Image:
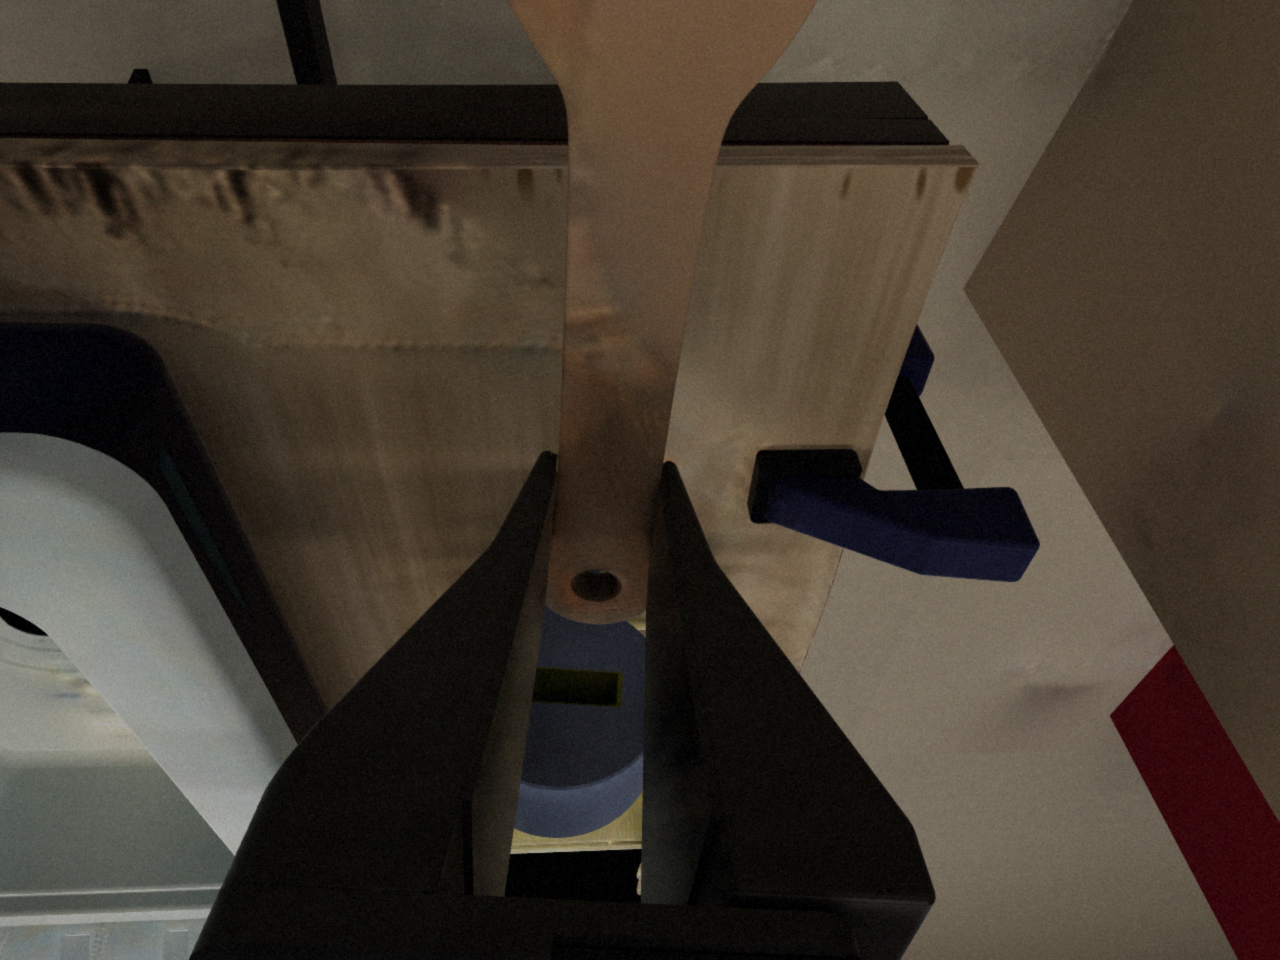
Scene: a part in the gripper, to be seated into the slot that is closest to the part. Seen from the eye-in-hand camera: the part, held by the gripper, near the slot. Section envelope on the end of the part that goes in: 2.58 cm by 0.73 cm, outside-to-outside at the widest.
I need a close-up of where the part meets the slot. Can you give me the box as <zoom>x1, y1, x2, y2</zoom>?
<zoom>290, 30, 1060, 800</zoom>
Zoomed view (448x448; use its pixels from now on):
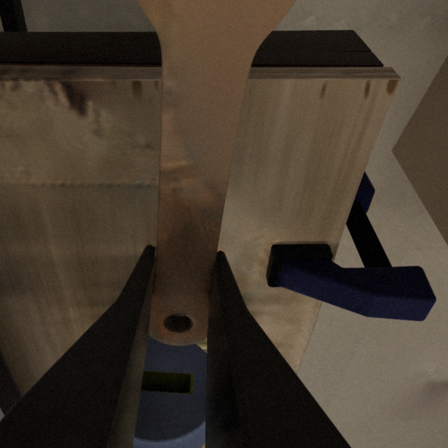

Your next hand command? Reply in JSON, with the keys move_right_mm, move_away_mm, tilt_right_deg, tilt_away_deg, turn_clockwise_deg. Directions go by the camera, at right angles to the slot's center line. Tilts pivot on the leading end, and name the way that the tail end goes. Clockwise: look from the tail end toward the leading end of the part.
{"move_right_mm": -5.9, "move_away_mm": 6.5, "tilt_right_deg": -1, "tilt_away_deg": -1, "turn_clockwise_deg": 0}
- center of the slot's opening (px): [158, 381]
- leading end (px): [176, 338]
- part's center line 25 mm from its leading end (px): [181, 291]
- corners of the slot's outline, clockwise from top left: [128, 370], [190, 374], [190, 393], [125, 389]
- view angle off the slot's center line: 31°
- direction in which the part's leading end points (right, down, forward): [-0.11, 0.72, 0.69]
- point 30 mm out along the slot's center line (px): [160, 341]
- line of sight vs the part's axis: 37°
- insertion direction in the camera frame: [-0.09, 0.71, 0.70]
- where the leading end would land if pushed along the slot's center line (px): [171, 395]
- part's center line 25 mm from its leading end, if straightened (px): [180, 292]
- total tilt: 1°
